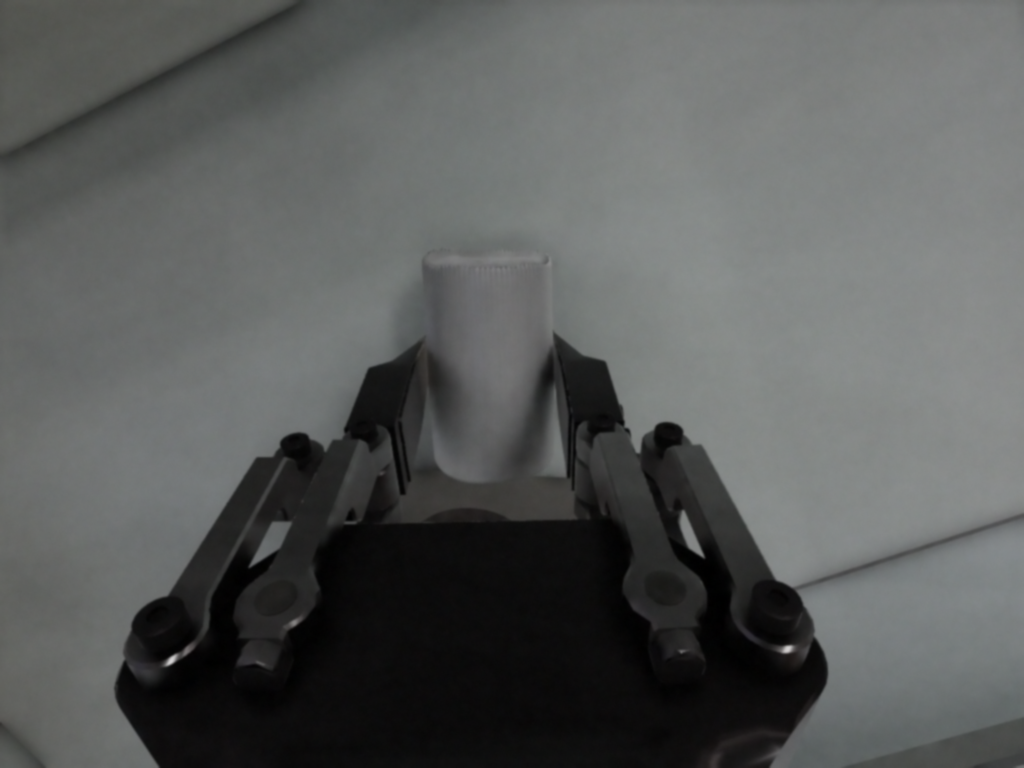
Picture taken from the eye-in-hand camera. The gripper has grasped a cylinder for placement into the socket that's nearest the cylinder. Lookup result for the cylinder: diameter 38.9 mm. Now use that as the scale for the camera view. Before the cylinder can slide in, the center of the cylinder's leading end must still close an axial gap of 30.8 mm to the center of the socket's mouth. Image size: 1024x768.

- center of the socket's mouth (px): [469, 541]
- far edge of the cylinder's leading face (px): [495, 432]
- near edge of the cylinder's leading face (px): [493, 487]
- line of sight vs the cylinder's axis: 63°
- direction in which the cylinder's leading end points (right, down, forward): [0.03, 0.94, 0.34]
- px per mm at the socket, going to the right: 3.0
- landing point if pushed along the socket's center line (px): [488, 538]
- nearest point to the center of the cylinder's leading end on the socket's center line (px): [474, 459]
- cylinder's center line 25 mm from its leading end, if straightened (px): [499, 384]

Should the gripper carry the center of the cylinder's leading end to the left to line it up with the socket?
yes

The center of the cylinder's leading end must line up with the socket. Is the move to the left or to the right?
left

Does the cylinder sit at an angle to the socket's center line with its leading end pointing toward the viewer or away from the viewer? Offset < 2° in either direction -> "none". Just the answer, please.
none

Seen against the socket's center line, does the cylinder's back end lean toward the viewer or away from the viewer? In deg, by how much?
away, 1°

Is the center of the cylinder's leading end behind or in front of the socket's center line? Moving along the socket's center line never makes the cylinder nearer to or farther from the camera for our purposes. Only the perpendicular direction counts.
behind

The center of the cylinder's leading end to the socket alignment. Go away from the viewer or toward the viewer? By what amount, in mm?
toward, 2 mm
